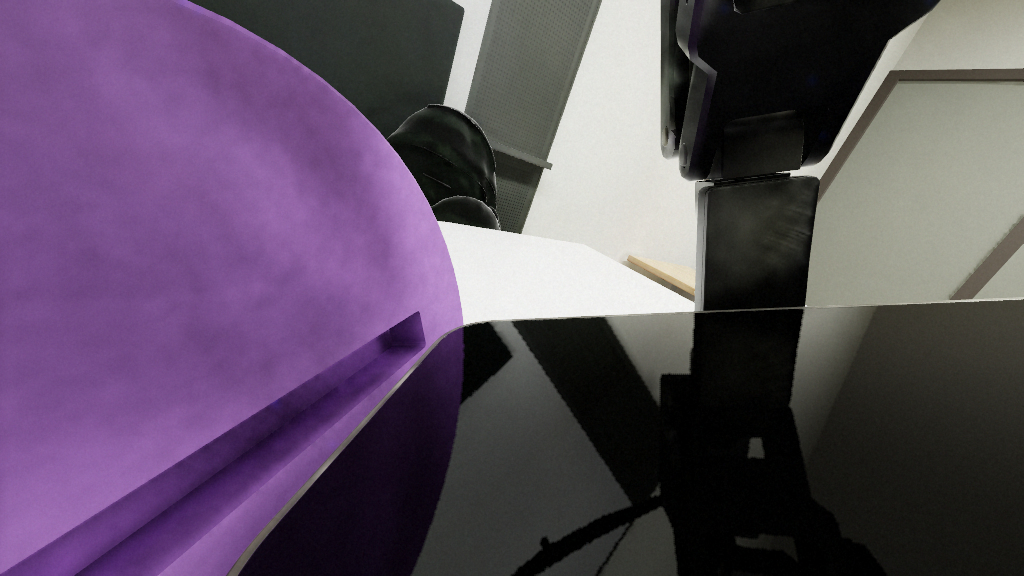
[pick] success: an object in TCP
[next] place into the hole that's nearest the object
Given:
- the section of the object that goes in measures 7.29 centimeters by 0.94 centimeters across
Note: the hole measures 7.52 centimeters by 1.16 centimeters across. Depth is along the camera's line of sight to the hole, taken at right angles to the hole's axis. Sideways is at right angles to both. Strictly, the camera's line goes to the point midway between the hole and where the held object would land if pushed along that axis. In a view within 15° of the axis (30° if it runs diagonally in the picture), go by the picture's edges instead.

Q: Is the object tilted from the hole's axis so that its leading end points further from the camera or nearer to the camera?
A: Nearer
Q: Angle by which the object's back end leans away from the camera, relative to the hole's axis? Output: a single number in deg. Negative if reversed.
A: +3
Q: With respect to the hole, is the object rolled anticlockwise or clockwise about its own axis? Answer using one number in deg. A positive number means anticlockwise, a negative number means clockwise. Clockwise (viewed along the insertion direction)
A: +2
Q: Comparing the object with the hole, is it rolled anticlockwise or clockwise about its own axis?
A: Anticlockwise
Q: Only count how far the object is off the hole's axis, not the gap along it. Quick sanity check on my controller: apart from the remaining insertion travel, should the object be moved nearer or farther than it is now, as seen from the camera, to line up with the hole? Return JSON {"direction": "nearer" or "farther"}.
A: {"direction": "nearer"}
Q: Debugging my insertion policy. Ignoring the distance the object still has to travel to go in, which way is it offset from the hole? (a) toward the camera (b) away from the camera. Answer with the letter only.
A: b
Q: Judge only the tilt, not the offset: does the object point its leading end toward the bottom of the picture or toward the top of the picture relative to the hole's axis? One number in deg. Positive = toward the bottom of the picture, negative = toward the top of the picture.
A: +3
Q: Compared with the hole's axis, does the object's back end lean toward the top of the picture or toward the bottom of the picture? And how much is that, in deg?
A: Up, 3 degrees
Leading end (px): (383, 421)
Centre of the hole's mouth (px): (322, 402)
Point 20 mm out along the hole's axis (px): (410, 409)
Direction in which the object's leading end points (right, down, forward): [-0.97, 0.06, 0.22]
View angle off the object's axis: 57 degrees
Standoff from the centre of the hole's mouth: 13.5 mm
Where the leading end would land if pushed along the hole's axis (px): (326, 416)
